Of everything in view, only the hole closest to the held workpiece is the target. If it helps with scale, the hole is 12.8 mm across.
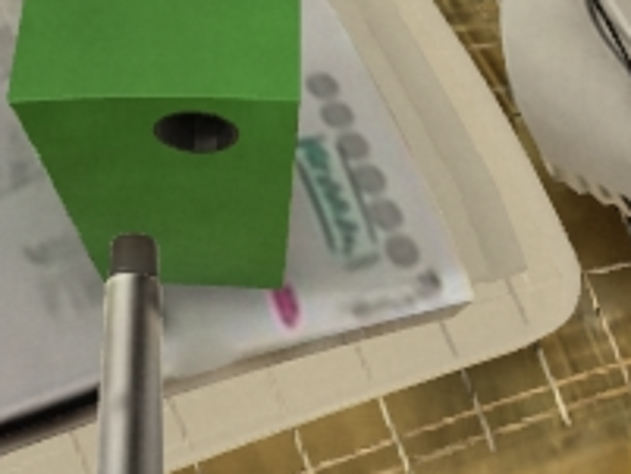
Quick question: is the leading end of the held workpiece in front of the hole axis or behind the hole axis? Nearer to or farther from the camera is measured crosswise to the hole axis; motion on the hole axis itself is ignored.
In front

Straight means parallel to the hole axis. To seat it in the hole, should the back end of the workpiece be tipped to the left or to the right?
left

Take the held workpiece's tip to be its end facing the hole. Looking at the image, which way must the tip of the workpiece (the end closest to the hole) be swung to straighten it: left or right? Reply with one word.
right

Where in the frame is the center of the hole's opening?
(196, 132)

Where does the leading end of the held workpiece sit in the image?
(134, 239)

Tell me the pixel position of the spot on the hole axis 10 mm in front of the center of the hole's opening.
(193, 180)

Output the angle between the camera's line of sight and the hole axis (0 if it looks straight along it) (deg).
59°

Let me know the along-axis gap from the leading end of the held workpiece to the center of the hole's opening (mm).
24.1 mm

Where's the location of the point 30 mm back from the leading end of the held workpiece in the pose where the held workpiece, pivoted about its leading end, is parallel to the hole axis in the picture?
(119, 418)

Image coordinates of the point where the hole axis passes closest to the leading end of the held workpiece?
(188, 253)

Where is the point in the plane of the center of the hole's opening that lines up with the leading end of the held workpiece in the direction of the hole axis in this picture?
(144, 116)
